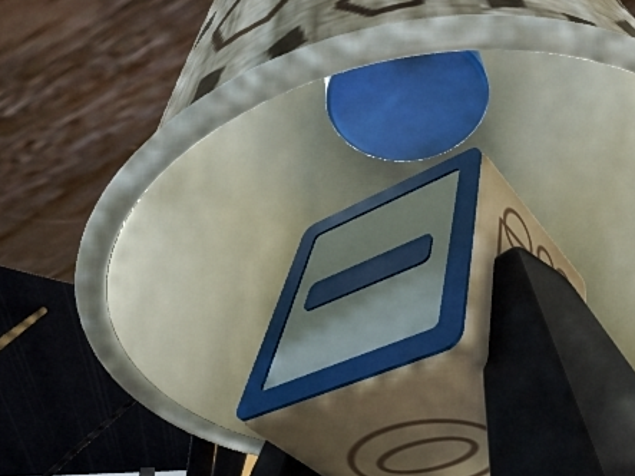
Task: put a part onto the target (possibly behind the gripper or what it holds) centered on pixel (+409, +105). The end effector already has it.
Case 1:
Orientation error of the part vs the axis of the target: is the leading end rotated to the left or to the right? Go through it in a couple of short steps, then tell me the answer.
Leading end at [449, 255]
20 mm back along its center line: [443, 379]
If it were straight, that would be at [472, 383]
The difference has a component of 28.3 px to the left
At about 8.2 px/mm, that's 28.3 / 8.2 = 3.5 mm
Its tail end leans asin(3.5 / 20) = 10° that way, so its leading end points to the right
Answer: right

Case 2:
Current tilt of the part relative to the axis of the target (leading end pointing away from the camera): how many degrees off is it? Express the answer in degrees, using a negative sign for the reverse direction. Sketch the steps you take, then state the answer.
If it were straight, the part would be seen about 52° from end-on
It's seen about 48° from end-on
Its tail end leans 52 - 48 = 4° nearer to the camera, so its leading end points further from the camera
Answer: 4

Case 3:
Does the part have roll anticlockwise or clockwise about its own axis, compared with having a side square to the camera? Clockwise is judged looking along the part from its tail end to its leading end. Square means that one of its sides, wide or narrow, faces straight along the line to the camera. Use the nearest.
anticlockwise

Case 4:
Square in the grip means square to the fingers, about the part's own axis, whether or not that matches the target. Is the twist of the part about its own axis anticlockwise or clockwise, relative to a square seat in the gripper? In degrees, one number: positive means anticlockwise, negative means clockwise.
-10
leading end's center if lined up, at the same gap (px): [432, 256]
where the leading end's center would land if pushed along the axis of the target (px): [423, 104]
